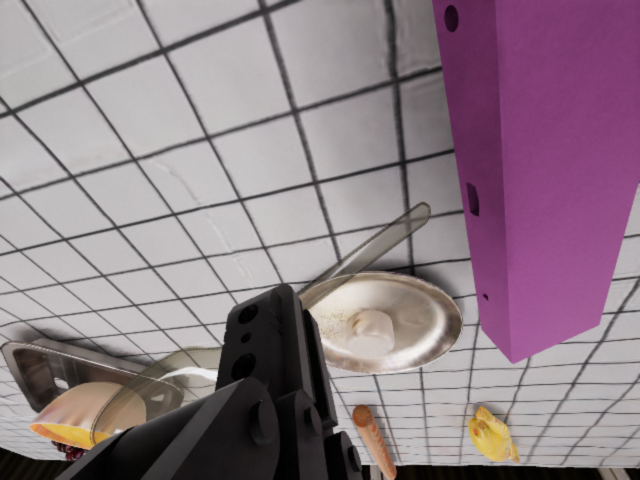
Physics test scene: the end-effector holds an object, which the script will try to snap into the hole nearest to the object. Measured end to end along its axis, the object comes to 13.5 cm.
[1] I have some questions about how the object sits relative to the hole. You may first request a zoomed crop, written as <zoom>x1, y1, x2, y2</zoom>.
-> <zoom>310, 120, 510, 320</zoom>
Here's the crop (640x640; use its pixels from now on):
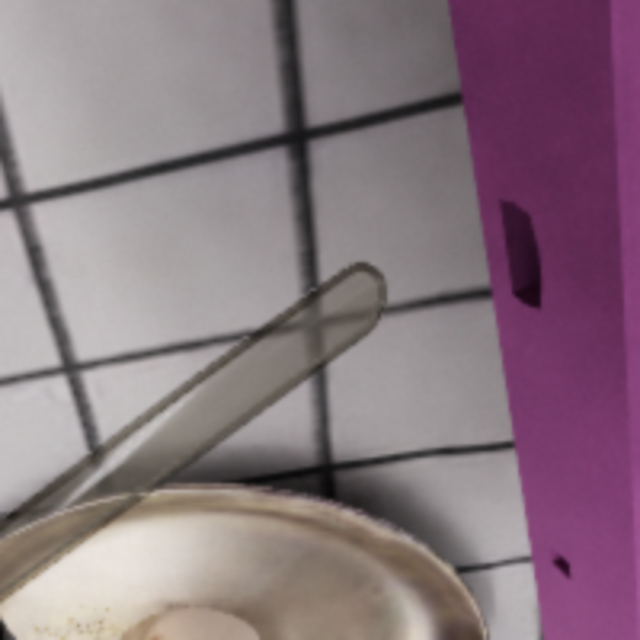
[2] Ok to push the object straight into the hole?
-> No. Tilt the object's rear end 8.8° toward the top of the picture and 10.7° away from the viewer, pivoting on its leading end. Shift the object 0.5 cm toward the bottom of the picture. Then slide it straight in.
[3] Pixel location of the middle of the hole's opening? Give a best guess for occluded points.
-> [522, 257]
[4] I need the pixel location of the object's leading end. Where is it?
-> [385, 281]
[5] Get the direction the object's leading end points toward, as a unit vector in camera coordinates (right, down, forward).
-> [0.81, -0.56, 0.14]
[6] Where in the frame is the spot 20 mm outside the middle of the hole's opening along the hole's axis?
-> [368, 334]
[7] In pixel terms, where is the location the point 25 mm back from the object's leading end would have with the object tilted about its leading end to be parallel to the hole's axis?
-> [197, 375]
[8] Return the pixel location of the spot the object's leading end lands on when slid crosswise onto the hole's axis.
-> [405, 315]
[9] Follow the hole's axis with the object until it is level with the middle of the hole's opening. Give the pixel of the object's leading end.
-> [501, 223]
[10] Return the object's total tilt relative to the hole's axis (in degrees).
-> 13.8
